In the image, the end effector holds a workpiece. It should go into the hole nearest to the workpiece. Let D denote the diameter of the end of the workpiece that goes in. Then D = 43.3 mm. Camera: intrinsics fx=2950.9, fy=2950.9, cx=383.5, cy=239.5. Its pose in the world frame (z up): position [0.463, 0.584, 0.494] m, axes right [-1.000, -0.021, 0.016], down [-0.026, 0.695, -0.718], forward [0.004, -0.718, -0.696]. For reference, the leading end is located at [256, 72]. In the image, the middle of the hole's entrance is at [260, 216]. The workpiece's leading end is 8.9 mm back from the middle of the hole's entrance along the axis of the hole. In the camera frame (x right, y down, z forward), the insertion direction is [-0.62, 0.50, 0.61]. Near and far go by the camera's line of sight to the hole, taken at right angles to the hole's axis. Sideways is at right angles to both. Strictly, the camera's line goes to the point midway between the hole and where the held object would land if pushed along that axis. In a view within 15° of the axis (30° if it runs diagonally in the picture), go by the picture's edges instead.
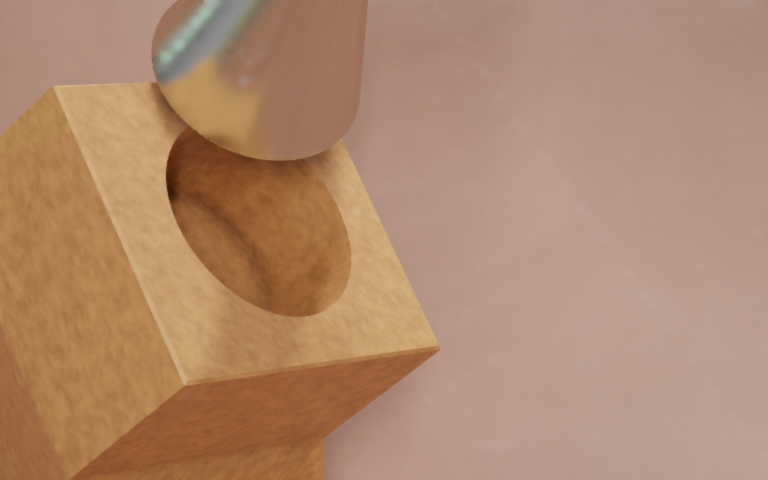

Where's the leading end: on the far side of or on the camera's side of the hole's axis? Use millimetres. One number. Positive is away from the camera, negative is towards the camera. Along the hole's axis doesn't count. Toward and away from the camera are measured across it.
18
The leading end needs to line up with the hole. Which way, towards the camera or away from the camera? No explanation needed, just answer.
towards
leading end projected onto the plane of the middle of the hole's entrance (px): [229, 96]
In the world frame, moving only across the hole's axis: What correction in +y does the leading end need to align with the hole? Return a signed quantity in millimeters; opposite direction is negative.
26
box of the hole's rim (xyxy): [165, 118, 351, 316]
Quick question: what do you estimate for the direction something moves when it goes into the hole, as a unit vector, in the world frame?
[0.61, -0.08, -0.79]
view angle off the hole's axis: 51 degrees
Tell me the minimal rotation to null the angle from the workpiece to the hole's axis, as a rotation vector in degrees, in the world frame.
[3, -18, 4]
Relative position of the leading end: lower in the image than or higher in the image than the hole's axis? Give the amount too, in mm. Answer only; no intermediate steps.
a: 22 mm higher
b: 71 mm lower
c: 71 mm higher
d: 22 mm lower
a
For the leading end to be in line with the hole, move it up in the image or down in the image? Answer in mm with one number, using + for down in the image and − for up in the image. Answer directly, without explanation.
22
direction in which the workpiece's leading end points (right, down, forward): [-0.33, 0.55, 0.77]
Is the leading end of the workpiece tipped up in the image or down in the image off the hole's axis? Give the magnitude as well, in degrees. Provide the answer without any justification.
down, 14 degrees
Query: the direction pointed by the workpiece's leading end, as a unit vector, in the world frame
[0.32, -0.16, -0.93]
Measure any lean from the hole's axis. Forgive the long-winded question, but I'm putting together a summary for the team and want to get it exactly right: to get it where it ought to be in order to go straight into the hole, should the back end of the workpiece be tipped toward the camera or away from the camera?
Away
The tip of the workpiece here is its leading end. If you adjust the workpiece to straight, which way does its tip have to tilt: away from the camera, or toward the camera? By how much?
Toward the camera, 13 degrees
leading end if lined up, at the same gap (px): [287, 193]
